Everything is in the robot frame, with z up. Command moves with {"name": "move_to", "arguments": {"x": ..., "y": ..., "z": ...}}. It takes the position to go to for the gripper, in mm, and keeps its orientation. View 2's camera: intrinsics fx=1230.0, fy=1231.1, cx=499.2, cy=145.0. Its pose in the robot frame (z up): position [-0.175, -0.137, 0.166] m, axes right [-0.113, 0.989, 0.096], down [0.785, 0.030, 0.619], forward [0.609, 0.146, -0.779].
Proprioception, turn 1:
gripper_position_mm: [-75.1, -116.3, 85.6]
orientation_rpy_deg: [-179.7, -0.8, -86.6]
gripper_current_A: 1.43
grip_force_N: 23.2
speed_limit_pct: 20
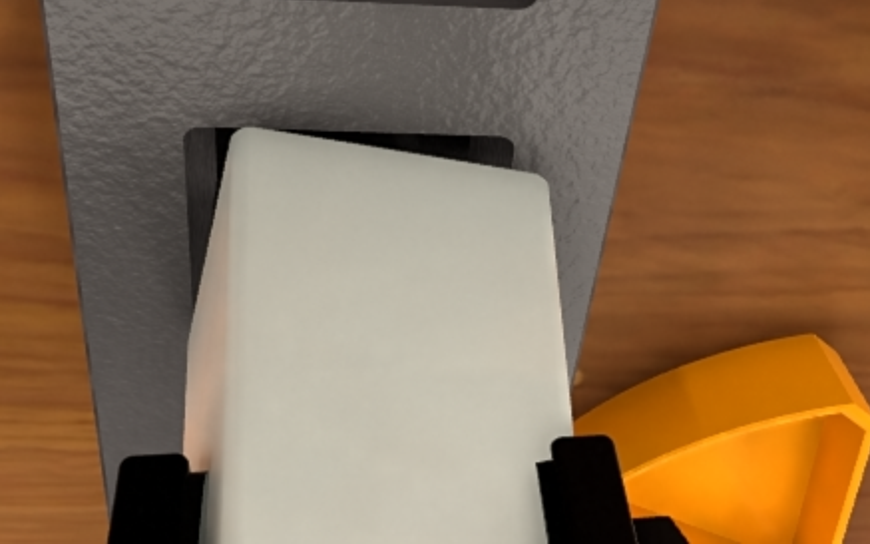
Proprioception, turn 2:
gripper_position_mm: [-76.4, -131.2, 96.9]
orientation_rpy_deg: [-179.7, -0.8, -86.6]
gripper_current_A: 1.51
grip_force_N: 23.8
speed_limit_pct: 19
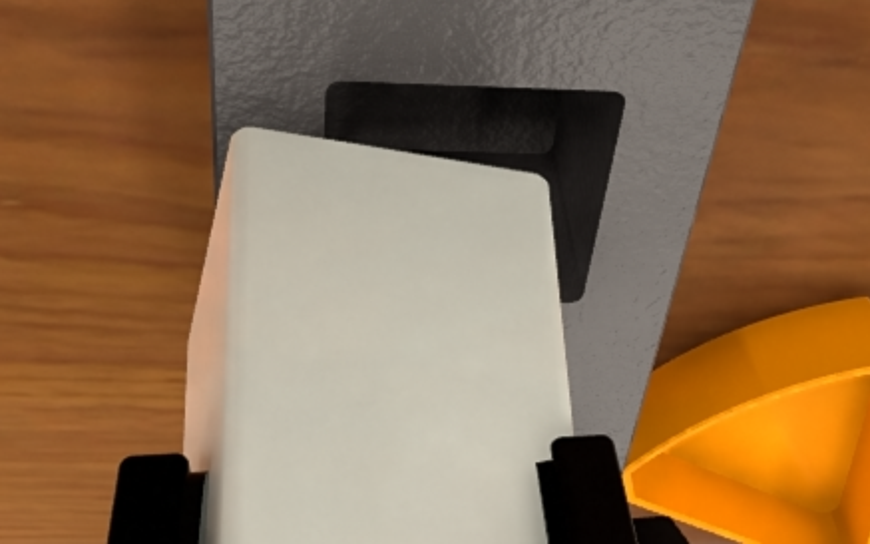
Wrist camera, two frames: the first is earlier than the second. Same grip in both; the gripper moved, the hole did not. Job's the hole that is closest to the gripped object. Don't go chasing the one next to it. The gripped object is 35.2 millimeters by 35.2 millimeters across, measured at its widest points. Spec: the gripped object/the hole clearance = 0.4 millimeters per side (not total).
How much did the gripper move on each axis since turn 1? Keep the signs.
[-1.3, -14.9, 11.3]

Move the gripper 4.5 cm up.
{"name": "move_to", "arguments": {"x": -76.4, "y": -131.2, "z": 141.9}}
